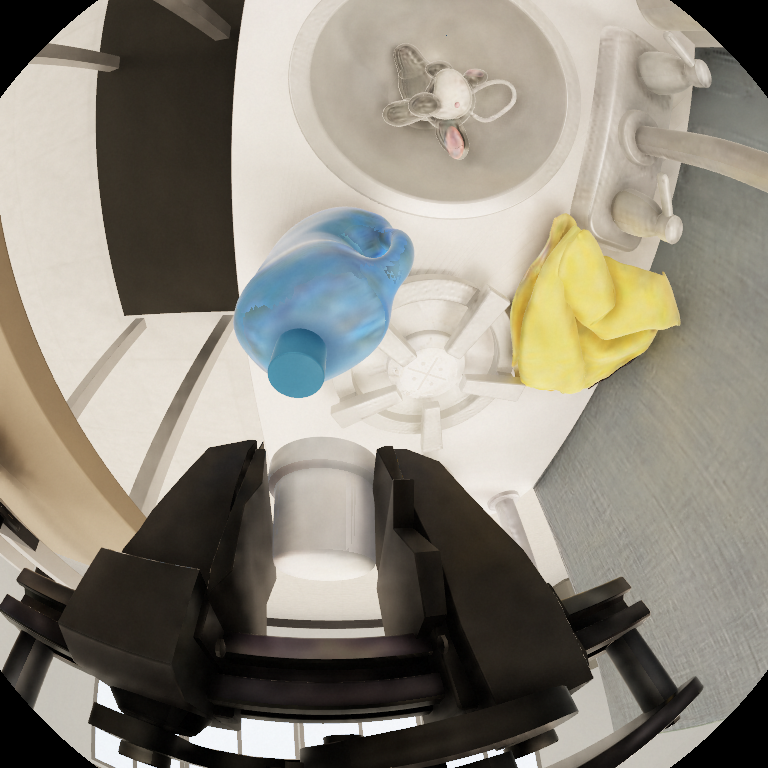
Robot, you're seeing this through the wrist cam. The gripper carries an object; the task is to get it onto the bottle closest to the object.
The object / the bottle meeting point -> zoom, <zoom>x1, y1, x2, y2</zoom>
<zoom>210, 280, 570, 640</zoom>
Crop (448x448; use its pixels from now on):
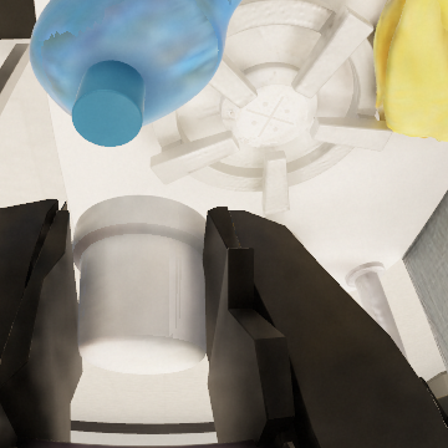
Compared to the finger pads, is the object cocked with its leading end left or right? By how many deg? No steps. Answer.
1° right
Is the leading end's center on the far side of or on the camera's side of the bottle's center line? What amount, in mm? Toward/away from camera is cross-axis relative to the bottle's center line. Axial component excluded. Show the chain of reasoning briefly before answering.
Leading end at [143, 237], bottle at [106, 120]
Gap along the axis ≈ 23.5 mm
Pushed straight on, it lands at [147, 151]
Its miss has a component of 25.9 px away from the camera
Scale that way ≈ 3.5 px/mm
Offset = 25.9 / 3.5 = 7.4 mm
Answer: 7.4 mm to the far side
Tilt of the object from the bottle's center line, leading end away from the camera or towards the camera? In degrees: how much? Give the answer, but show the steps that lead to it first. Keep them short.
Leading end at [143, 237]
20 mm back along its center line: [141, 339]
If it were straight, that would be at [142, 337]
The difference has a component of 1.3 px away from the camera
At about 2.3 px/mm, that's 1.3 / 2.3 = 0.6 mm
Its rear end leans asin(0.6 / 20) = 2° that way, so its leading end points towards the camera
Answer: 2° towards
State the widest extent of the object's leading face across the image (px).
138
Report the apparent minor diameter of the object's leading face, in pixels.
78
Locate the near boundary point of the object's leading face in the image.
[151, 193]
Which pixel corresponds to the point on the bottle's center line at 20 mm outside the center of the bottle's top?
[94, 191]
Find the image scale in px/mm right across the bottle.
4.7
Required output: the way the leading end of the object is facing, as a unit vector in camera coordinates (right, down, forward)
[-0.08, -0.65, 0.75]
